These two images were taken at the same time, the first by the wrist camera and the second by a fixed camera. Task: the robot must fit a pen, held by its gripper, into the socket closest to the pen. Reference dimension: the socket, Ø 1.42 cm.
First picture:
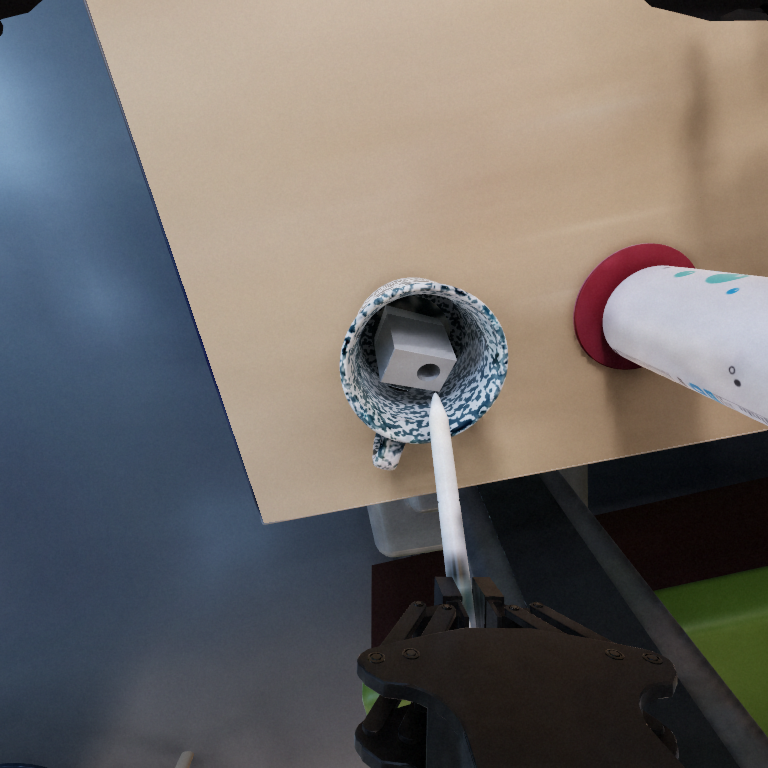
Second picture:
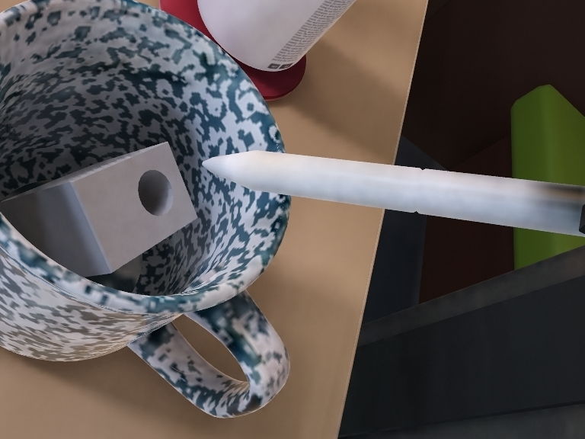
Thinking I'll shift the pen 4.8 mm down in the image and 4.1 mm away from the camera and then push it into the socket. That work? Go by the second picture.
Not yet. Swing the pen's back end 18 deg up in the image and 6 deg towards the camera, pivoting on its leading end. Then make that move, and slide it straight in.
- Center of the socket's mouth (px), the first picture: (428, 372)
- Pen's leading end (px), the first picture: (435, 393)
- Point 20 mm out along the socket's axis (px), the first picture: (435, 395)
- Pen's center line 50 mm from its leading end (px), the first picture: (446, 482)
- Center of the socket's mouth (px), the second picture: (156, 192)
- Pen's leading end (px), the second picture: (203, 163)
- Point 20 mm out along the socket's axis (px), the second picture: (205, 180)
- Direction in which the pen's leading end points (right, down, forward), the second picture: [-0.91, -0.14, 0.38]
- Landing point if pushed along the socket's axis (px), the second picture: (142, 179)
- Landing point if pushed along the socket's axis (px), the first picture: (426, 365)
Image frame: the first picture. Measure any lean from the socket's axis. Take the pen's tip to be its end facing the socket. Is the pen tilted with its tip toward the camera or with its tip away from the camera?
It's tilted 18° with its tip toward the camera.
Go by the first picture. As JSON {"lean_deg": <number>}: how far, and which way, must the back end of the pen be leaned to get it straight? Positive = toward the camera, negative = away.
{"lean_deg": 18}
